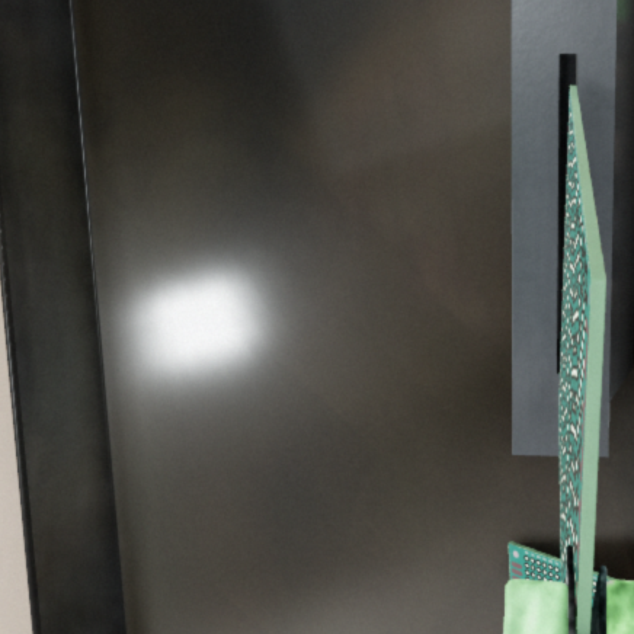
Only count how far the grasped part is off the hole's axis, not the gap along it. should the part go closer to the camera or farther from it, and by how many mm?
closer to the camera, 4 mm
